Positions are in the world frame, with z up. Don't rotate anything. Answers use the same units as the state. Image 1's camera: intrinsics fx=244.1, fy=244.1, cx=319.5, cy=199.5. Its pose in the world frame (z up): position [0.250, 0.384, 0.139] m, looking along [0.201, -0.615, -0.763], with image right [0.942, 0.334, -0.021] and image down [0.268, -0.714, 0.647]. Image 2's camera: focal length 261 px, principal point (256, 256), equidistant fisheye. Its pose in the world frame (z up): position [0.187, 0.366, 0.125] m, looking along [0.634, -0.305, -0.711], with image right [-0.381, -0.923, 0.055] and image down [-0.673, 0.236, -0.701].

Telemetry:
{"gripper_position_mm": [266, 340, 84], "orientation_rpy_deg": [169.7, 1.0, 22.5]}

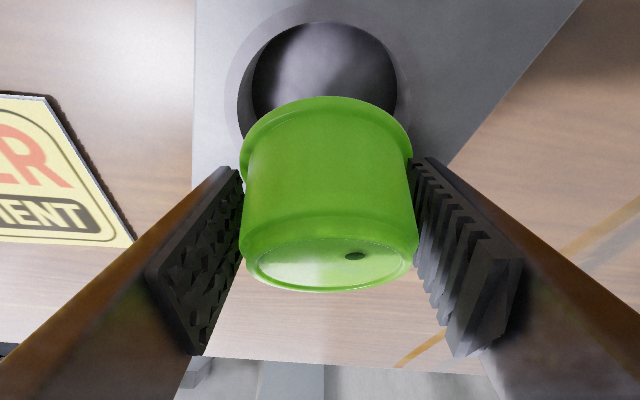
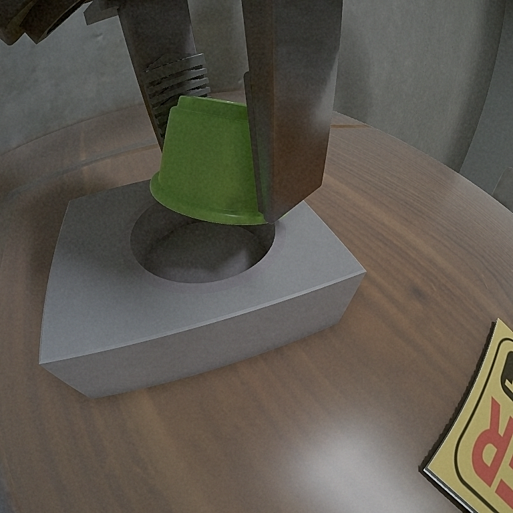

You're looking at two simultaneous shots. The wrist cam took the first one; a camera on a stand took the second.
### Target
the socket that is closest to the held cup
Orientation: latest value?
[169.7, 1.0, 22.5]
